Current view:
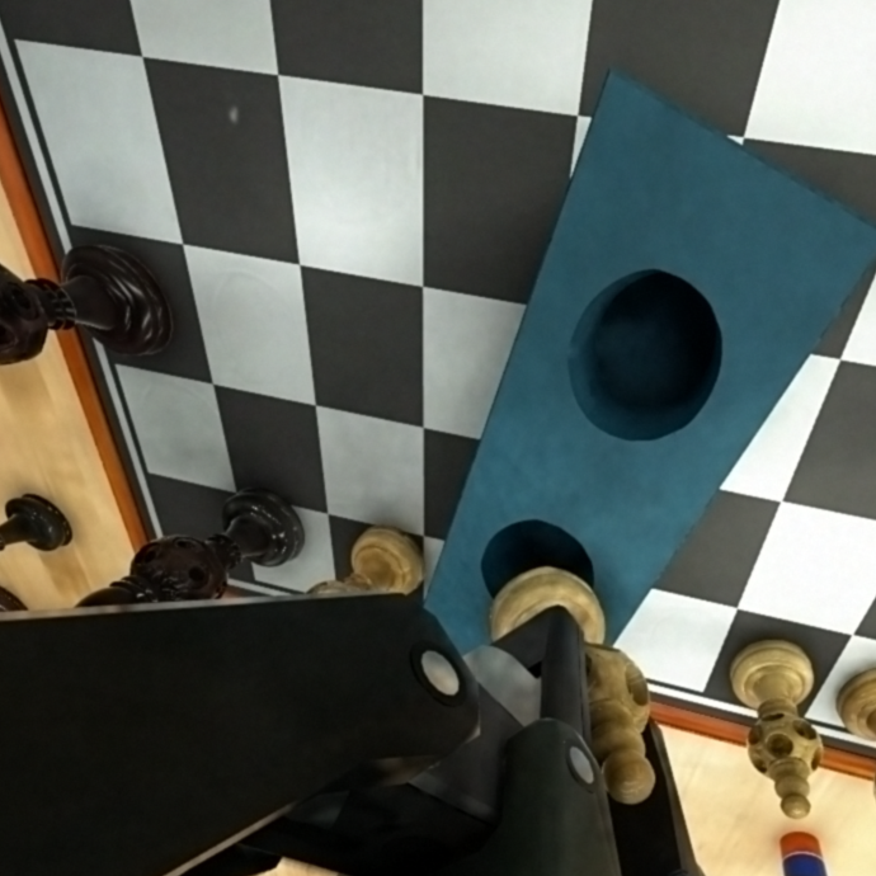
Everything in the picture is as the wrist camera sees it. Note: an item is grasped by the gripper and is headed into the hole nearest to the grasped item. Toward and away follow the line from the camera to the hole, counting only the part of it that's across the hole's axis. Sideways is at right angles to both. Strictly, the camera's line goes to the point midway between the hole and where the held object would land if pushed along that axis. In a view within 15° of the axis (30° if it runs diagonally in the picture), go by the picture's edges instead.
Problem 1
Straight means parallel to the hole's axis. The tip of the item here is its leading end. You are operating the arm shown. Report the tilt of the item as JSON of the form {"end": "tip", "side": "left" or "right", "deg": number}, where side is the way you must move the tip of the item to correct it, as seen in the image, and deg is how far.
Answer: {"end": "tip", "side": "right", "deg": 16.4}
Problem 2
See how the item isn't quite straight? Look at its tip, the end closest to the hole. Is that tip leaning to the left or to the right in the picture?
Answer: Left
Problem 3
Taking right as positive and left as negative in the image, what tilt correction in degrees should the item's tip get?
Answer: 16.4°
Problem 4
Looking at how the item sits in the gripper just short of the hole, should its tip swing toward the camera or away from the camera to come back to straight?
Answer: Its tip should swing 21.4° toward the camera.
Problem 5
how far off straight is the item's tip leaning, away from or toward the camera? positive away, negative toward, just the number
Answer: +21.4°
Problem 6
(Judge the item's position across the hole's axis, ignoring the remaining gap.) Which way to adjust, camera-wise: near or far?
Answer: Near.
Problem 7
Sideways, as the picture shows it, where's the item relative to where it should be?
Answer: Too far right
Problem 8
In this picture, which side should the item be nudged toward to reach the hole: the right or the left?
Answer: It should be nudged toward the left.
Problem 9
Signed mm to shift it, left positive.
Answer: 7 mm
